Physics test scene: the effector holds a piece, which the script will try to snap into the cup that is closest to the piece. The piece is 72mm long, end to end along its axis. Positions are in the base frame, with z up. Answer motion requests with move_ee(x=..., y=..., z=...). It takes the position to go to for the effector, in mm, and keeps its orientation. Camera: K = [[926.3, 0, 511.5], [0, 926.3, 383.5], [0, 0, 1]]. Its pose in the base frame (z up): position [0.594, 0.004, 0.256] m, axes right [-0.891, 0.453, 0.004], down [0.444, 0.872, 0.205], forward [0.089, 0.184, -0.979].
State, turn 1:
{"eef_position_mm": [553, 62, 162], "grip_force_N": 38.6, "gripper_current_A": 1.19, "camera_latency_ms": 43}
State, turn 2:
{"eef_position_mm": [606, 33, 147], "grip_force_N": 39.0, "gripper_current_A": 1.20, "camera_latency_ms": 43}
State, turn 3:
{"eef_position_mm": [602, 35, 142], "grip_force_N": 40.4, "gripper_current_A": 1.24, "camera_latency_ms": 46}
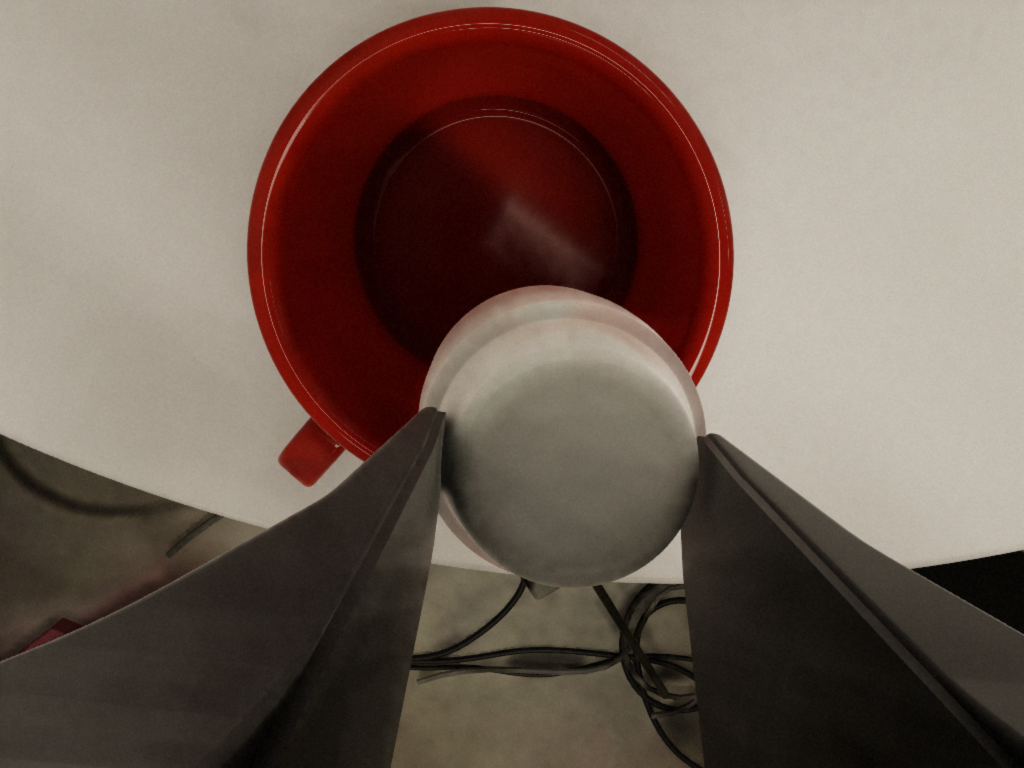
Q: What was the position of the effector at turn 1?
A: [553, 62, 162]
